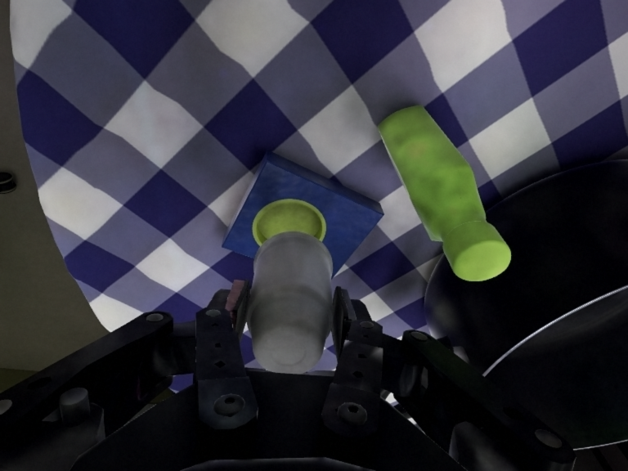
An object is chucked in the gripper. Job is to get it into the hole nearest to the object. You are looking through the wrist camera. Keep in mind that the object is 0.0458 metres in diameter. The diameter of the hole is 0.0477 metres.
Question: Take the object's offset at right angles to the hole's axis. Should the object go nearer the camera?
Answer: No
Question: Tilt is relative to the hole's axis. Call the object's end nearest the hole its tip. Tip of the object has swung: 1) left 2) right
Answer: 2
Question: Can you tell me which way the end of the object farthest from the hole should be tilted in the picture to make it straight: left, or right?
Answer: Right
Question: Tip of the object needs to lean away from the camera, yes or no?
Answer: No
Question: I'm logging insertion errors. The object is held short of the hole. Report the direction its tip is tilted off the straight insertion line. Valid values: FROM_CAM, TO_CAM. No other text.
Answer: FROM_CAM
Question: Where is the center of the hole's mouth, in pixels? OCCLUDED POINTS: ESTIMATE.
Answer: (289, 230)
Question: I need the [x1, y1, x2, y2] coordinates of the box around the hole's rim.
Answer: [256, 202, 322, 254]
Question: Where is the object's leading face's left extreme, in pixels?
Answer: (254, 267)
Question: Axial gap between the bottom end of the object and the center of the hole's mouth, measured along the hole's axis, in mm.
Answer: 52.7 mm
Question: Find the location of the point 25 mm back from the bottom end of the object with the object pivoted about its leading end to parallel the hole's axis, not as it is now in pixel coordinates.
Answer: (294, 299)
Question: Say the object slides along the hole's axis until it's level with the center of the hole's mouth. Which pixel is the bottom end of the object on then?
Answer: (291, 214)
